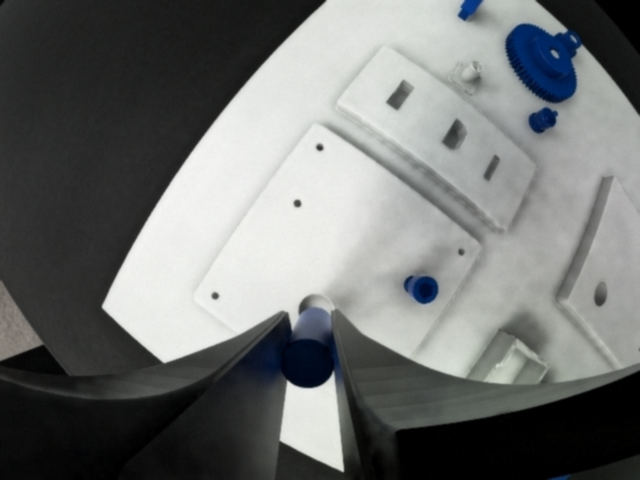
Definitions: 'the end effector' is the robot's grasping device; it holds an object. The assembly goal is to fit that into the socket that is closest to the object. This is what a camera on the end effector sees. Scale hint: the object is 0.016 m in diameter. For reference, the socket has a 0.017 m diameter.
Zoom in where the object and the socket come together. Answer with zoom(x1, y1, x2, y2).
zoom(240, 270, 380, 410)
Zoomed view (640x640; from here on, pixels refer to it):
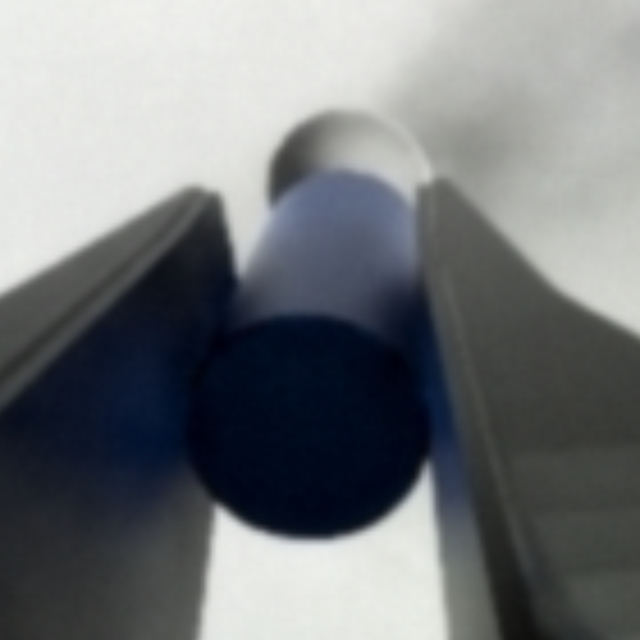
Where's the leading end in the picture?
(343, 249)
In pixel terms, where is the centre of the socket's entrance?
(349, 188)
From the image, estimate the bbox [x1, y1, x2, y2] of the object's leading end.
[261, 169, 426, 327]
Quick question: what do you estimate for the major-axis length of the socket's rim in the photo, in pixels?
162 px
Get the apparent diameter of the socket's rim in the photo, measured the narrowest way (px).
156 px
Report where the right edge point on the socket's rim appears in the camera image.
(430, 187)
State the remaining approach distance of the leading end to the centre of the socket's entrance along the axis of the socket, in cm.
Unclear when looking along the axis: probably 0.80 to 2.40 cm. A side view would help.
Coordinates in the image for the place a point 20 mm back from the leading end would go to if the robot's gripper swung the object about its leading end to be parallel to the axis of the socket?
(346, 312)
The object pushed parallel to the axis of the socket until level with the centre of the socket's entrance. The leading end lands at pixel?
(342, 215)
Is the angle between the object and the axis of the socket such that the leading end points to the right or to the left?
Right
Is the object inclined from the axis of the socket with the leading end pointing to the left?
No
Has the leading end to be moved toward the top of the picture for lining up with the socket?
Yes
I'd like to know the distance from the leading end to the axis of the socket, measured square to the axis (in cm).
0.31 cm
